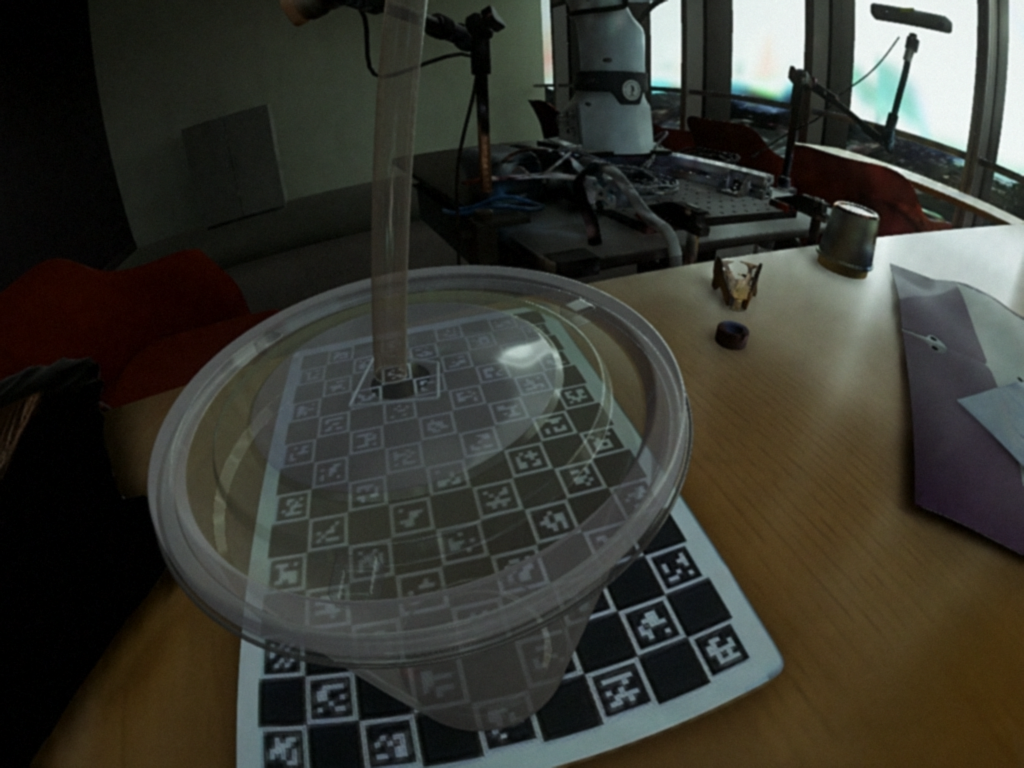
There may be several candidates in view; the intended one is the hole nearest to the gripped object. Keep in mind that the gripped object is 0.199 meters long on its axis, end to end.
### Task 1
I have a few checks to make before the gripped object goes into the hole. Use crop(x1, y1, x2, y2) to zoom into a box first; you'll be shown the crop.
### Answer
crop(290, 210, 520, 440)
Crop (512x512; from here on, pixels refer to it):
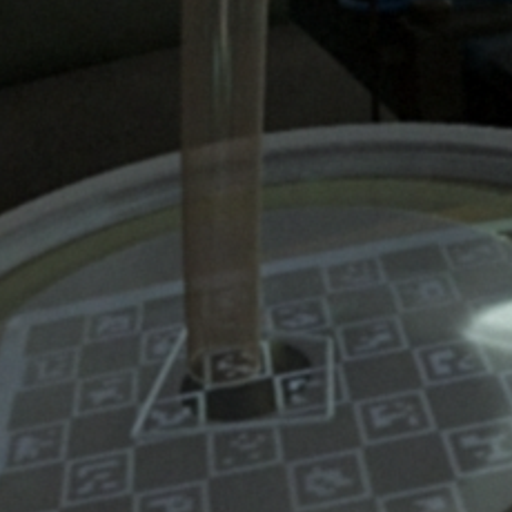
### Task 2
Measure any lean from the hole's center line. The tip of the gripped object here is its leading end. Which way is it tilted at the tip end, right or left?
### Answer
left
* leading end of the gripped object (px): (223, 366)
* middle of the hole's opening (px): (225, 373)
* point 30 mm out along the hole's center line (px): (150, 11)
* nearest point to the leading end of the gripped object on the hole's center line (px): (223, 365)
